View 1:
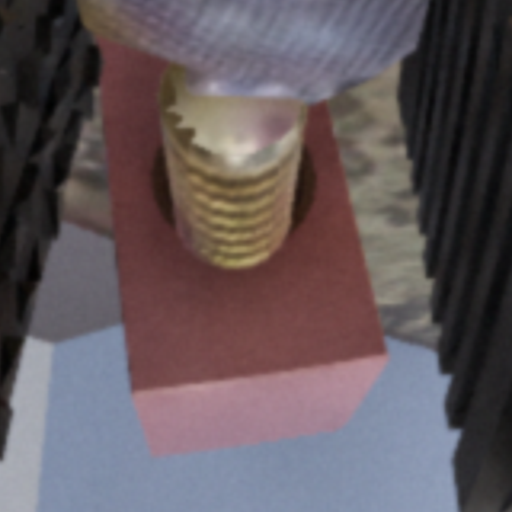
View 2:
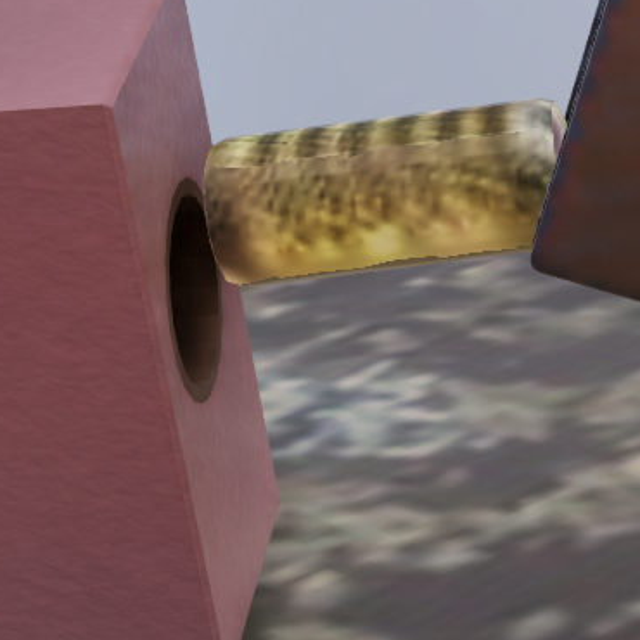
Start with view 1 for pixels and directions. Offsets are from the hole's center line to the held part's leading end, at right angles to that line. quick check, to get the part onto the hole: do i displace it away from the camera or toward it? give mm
away from the camera, 6.4 mm
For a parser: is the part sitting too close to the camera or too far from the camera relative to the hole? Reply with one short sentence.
It is too close to the camera.
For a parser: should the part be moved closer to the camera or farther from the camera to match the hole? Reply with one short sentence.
It should be moved farther from the camera.
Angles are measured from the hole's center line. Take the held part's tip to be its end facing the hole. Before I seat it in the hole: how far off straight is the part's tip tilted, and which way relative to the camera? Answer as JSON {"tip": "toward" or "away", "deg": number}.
{"tip": "away", "deg": 3}
